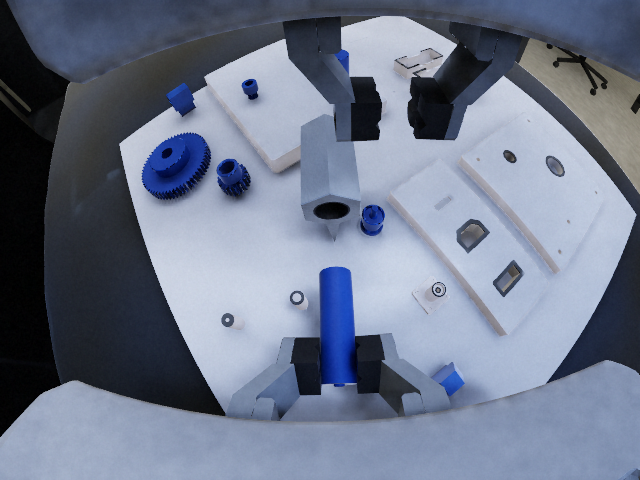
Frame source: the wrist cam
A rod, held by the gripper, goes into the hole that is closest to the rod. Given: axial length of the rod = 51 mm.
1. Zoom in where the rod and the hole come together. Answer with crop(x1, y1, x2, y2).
crop(230, 140, 450, 360)
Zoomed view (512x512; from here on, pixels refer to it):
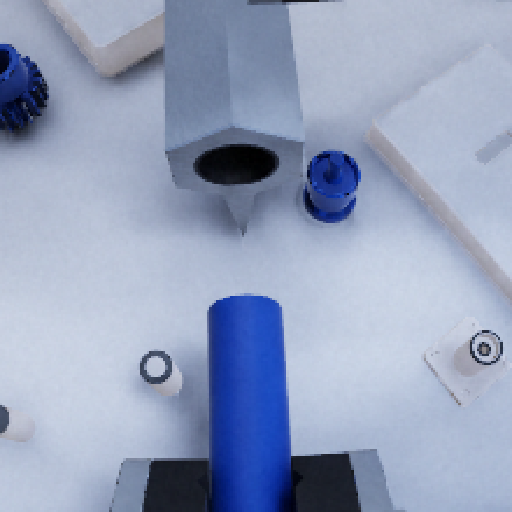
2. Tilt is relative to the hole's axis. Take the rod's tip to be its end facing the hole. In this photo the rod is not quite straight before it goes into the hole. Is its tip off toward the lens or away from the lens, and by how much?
Away from the lens, 10°
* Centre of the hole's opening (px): (236, 165)
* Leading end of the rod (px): (244, 308)
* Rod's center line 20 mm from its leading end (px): (248, 407)
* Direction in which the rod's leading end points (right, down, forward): [-0.01, -0.85, 0.53]
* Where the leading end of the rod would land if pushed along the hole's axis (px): (236, 170)
